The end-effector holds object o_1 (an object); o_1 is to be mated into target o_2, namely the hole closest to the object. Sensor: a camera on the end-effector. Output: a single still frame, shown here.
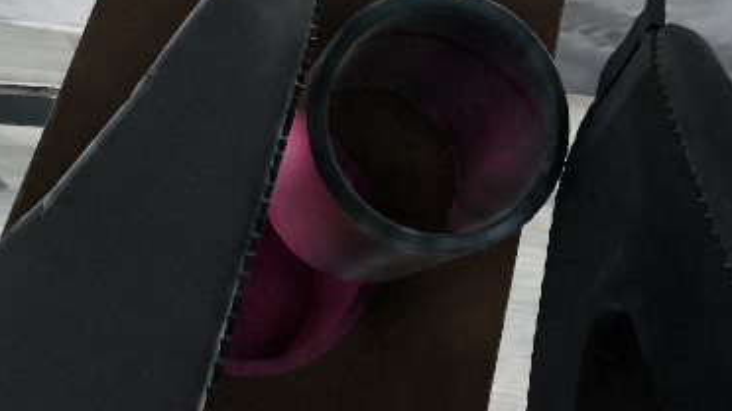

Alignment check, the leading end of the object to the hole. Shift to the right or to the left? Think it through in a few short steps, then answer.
Leading end at (366, 175), hole at (248, 231)
Gap along the axis ≈ 4.7 mm
Pushed straight in, it lands at (348, 190)
Its miss has a component of 98.0 px to the right
Scale that way ≈ 10.66 px/mm
Offset = 98.0 / 10.66 = 9.2 mm
So: left

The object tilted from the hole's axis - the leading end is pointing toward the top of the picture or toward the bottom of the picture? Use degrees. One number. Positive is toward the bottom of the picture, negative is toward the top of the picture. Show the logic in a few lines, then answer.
Leading end at (366, 175)
20 mm back along its center line: (427, 129)
If it were straight, that would be at (463, 98)
The difference has a component of 34.2 px toward the bottom of the picture
At about 12.57 px/mm, that's 34.2 / 12.57 = 2.7 mm
Its back end leans asin(2.7 / 20) = 8° that way, so its leading end points toward the top of the picture
So: -8

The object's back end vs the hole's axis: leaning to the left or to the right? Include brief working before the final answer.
Leading end at (366, 175)
20 mm back along its center line: (427, 129)
If it were straight, that would be at (463, 98)
The difference has a component of 34.2 px to the left
At about 12.41 px/mm, that's 34.2 / 12.41 = 2.8 mm
Its back end leans asin(2.8 / 20) = 8° that way, so its leading end points to the right
So: left

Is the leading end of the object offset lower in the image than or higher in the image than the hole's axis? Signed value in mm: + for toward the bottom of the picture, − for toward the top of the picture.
-5.0

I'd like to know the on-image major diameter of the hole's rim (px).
255

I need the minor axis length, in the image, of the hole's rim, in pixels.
240

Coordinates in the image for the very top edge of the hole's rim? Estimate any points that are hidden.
(255, 112)

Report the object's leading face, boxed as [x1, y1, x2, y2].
[259, 72, 468, 283]

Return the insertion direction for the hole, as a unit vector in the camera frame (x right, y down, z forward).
[-0.40, 0.35, 0.85]

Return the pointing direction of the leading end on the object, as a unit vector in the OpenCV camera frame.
[-0.27, 0.24, 0.93]
